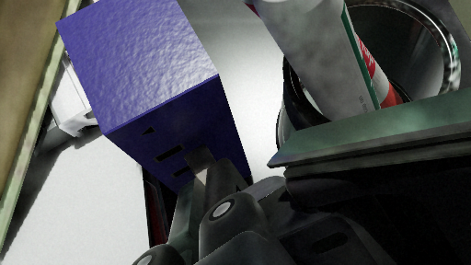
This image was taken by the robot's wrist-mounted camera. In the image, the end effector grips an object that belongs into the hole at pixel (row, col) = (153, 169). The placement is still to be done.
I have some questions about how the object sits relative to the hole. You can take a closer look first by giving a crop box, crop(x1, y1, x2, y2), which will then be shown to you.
crop(130, 90, 240, 200)
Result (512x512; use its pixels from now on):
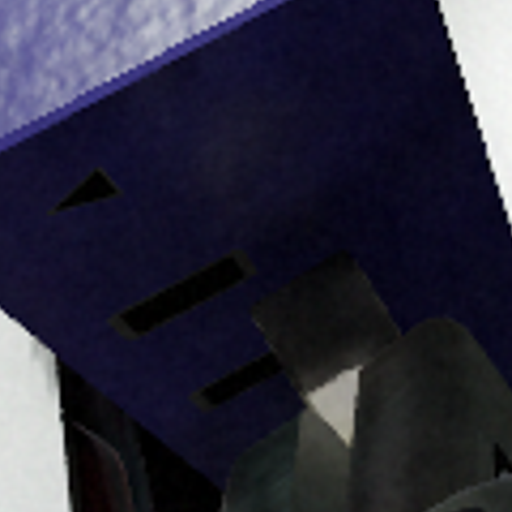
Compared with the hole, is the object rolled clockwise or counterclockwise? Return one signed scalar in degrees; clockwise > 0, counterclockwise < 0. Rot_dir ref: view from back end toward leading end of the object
-2
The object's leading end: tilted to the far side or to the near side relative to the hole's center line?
Near side
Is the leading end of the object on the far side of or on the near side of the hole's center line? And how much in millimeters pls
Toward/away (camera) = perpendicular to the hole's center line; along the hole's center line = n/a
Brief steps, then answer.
Leading end at [299, 280], hole at [184, 295]
Gap along the axis ≈ 3.2 mm
Pushed straight in, it lands at [278, 239]
Its miss has a component of 7.8 px to the near side
Scale that way ≈ 5.76 px/mm
Offset = 7.8 / 5.76 = 1.4 mm
Final answer: 1.4 mm to the near side
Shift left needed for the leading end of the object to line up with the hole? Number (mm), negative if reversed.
7.2
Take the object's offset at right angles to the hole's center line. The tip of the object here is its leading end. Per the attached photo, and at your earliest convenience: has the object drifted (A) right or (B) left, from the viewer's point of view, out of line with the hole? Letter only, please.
A
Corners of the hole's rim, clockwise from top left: [117, 315], [231, 255], [247, 276], [138, 335]
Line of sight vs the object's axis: 77°
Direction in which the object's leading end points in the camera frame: [-0.53, -0.82, 0.20]
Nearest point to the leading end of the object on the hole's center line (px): [203, 337]
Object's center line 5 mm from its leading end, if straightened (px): [332, 345]
